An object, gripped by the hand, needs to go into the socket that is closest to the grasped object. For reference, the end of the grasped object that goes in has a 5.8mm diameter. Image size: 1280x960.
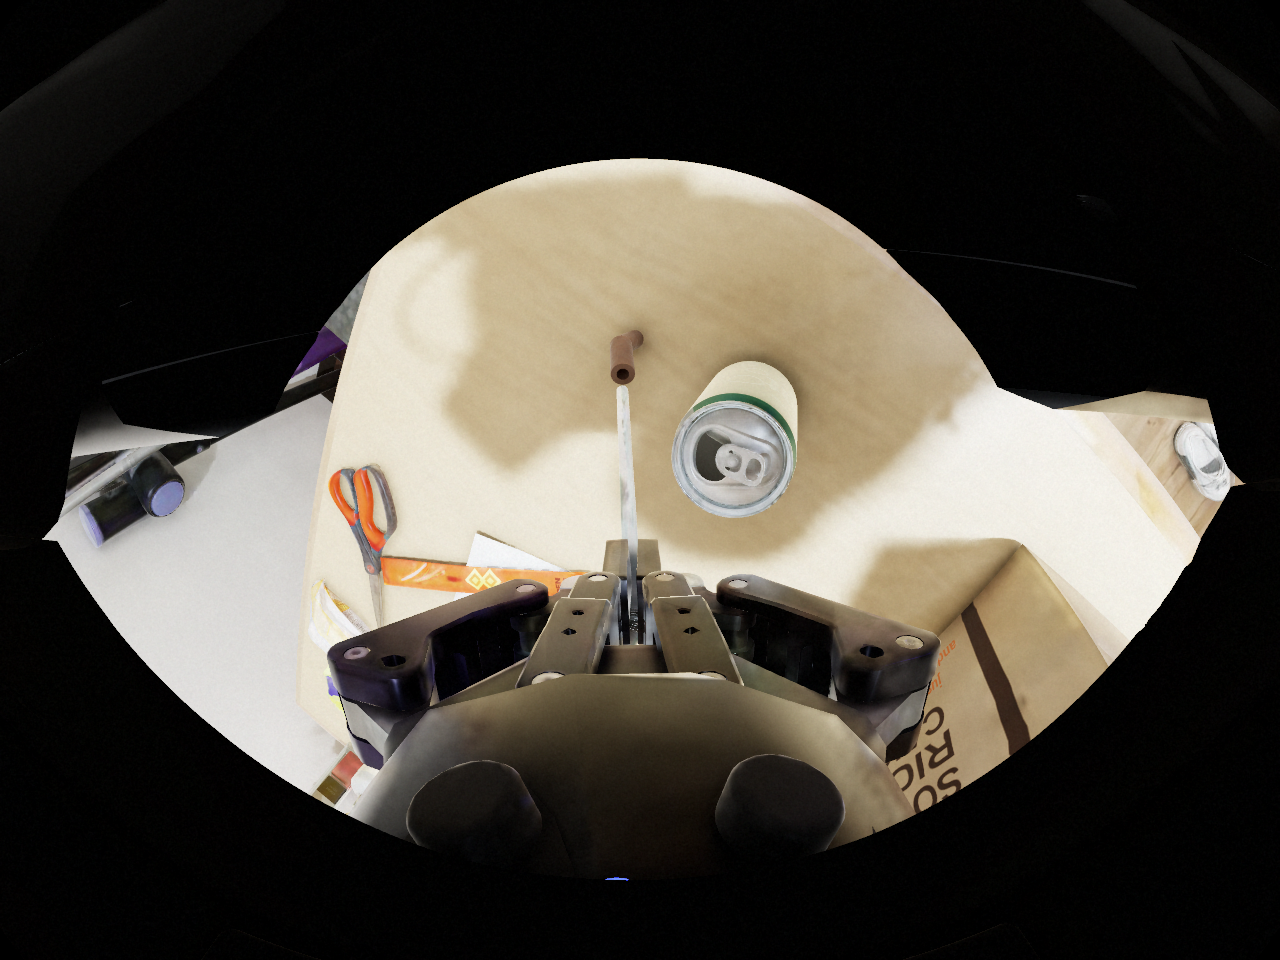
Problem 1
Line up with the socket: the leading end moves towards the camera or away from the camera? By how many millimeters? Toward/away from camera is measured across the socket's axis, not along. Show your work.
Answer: Leading end at (622, 390), socket at (622, 374)
Gap along the axis ≈ 13.6 mm
Pushed straight in, it lands at (621, 377)
Its miss has a component of 3.4 px away from the camera
Scale that way ≈ 1.66 px/mm
Offset = 3.4 / 1.66 = 2.0 mm
Final answer: 2.0 mm towards
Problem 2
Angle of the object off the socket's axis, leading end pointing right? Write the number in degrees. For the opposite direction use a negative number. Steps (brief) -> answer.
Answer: Leading end at (622, 390)
50 mm back along its center line: (625, 449)
If it were straight, that would be at (625, 448)
The difference has a component of 0.9 px left
At about 2.32 px/mm, that's 0.9 / 2.32 = 0.4 mm
Its tail end leans asin(0.4 / 50) = 0° that way
Final answer: 0
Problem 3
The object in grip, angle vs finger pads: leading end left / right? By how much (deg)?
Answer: 2° left
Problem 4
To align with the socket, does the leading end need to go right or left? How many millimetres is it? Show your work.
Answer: Leading end at (622, 390), socket at (622, 374)
Gap along the axis ≈ 13.6 mm
Pushed straight in, it lands at (621, 377)
Its miss has a component of 1.4 px left
Scale that way ≈ 1.9 px/mm
Offset = 1.4 / 1.9 = 0.7 mm
Final answer: 0.7 mm right
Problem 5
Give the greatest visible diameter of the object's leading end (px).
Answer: 11
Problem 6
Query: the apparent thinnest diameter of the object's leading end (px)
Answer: 10
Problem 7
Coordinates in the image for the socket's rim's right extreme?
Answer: (629, 373)
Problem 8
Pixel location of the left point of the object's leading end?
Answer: (616, 390)
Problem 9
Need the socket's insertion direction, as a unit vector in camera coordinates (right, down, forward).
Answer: [-0.06, -0.64, 0.77]
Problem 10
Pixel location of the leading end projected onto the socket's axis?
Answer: (623, 386)
